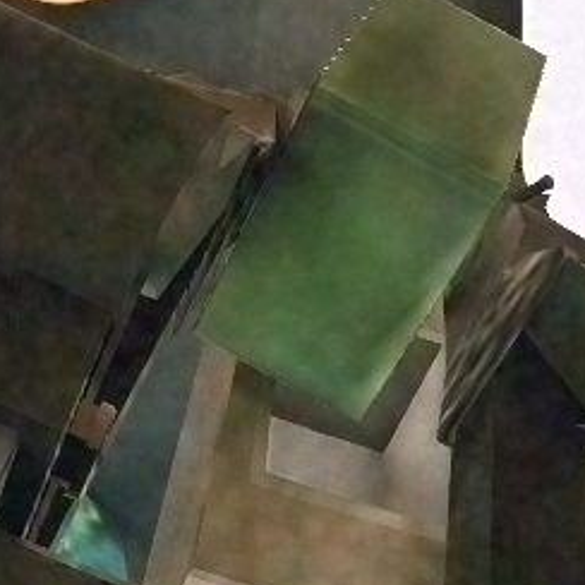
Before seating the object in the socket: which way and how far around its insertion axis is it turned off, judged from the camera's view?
clockwise 11°
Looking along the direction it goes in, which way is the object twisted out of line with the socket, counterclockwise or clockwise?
It's twisted 11° clockwise out of line.
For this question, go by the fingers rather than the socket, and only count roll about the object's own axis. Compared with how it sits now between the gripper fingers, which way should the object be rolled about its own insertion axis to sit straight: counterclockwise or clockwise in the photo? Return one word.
counterclockwise
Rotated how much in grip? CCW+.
-9°
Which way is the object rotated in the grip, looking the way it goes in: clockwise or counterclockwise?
clockwise
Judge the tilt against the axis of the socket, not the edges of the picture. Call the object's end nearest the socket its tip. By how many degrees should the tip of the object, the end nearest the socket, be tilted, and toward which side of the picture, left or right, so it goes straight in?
4° to the right
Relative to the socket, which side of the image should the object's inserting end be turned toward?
Right
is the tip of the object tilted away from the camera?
yes
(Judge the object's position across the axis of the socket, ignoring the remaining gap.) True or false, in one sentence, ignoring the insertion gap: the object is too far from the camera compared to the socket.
True, it is too far from the camera.
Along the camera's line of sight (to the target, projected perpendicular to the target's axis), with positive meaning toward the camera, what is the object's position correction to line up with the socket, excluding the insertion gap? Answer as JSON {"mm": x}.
{"mm": 4}
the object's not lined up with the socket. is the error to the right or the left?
to the left
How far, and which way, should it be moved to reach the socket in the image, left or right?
11 mm right
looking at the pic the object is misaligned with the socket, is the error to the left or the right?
to the left
